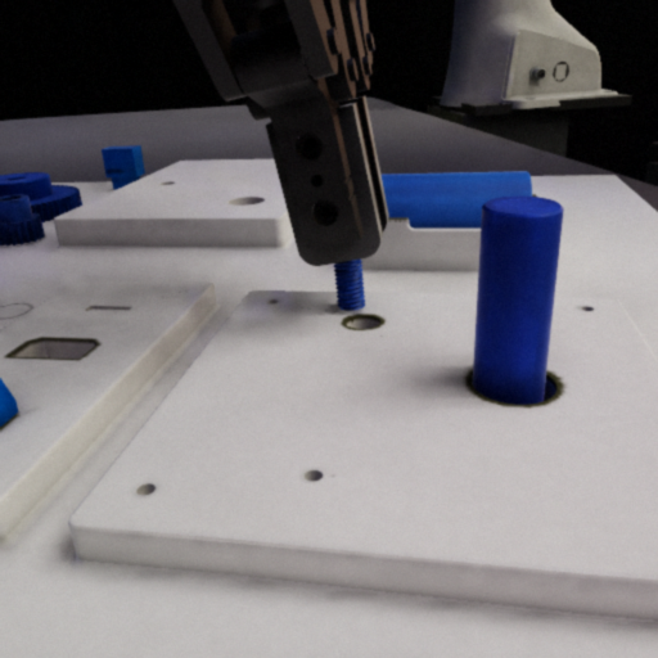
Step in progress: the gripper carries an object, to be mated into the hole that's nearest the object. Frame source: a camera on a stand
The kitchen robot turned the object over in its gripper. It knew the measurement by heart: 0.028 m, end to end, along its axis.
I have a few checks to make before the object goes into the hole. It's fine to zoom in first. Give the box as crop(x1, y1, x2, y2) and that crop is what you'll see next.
crop(290, 230, 420, 360)
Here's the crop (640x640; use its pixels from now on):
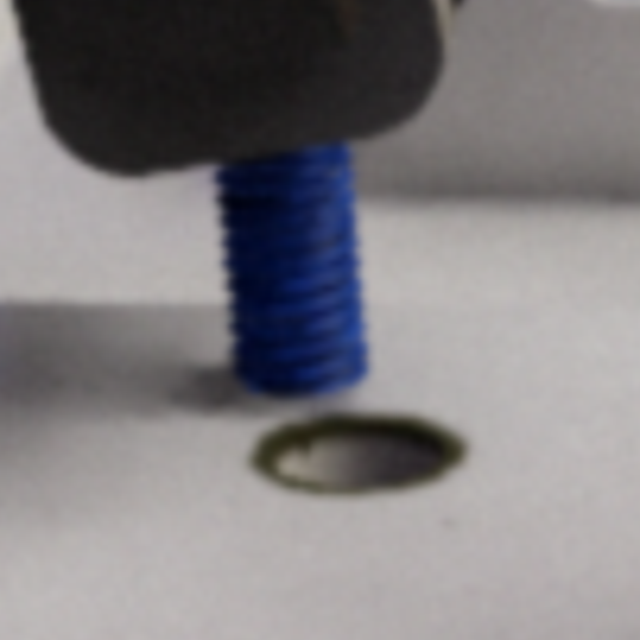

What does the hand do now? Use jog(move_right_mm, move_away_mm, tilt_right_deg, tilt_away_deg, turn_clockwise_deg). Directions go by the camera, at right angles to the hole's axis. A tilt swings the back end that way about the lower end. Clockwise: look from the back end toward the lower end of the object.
jog(3.1, -9.8, 4, 0, 0)
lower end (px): [301, 376]
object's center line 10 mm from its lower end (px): [285, 215]
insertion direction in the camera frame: [0.05, 0.91, 0.40]
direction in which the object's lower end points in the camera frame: [0.11, 0.91, 0.41]

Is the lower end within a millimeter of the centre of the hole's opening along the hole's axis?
yes
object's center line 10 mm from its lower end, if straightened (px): [295, 214]
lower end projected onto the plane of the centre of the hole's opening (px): [302, 387]
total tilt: 4°
